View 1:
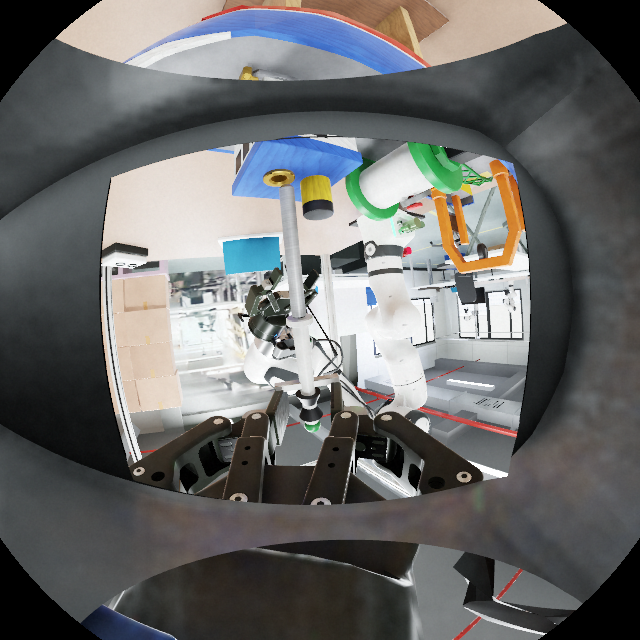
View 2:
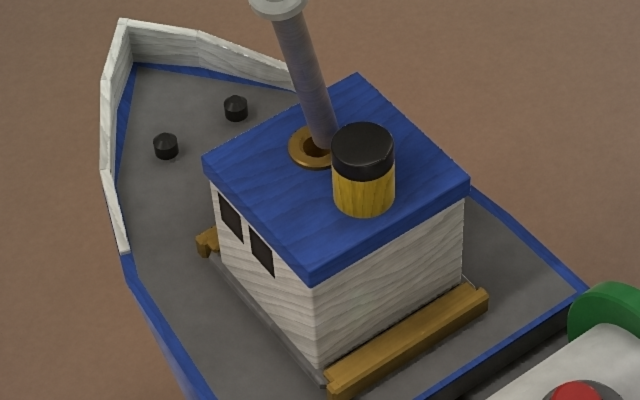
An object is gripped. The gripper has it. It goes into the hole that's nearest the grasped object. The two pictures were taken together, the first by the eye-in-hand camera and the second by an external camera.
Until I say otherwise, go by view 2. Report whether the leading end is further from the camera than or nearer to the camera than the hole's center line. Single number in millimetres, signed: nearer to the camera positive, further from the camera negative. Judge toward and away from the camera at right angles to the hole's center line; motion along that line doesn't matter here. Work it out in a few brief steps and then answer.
View 2: leading end at (327, 139), hole at (317, 143)
View 1: leading end at (286, 184), hole at (279, 179)
Let g be the gap along the axis, d the offset away from view 2's camera, and s the offset to the right in view 2
s ≈ 3.0 mm
In view 2 it looks 1.0 mm out along the axis: 0.68 g + 0.73 d = 1.0
In view 1 it looks 3.0 mm out along the axis: 0.87 g - 0.41 d - 0.26 s = 3.0
Solving: g = 3.5 mm, d = -1.9 mm
Answer: 1.9
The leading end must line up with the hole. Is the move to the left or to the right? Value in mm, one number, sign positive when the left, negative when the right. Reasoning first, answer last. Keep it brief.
Leading end at (327, 139), hole at (317, 143)
Gap along the axis ≈ 3.4 mm
Pushed straight in, it lands at (328, 148)
Its miss has a component of 10.6 px to the right
Scale that way ≈ 3.53 px/mm
Offset = 10.6 / 3.53 = 3.0 mm
Answer: 3.0
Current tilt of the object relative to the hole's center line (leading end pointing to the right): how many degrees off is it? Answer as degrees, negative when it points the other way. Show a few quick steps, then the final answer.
Leading end at (327, 139)
50 mm back along its center line: (296, 44)
If it were straight, that would be at (319, 6)
The difference has a component of 25.9 px to the left
At about 3.94 px/mm, that's 25.9 / 3.94 = 6.6 mm
Its back end leans asin(6.6 / 50) = 8° that way, so its leading end points to the right
Answer: 8
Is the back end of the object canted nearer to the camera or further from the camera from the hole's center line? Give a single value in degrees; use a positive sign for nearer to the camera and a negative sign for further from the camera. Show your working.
If it were straight, the object would be seen about 43° from end-on
It's seen about 30° from end-on
Its back end leans 43 - 30 = 13° nearer to the camera, so its leading end points further from the camera
Answer: 13
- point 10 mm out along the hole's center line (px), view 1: (280, 196)
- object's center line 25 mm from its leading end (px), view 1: (290, 230)
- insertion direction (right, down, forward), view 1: [-0.10, -0.99, -0.03]
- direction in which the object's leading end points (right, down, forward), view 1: [-0.08, -0.95, -0.30]
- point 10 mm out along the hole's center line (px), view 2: (315, 119)
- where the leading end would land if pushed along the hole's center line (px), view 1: (285, 179)
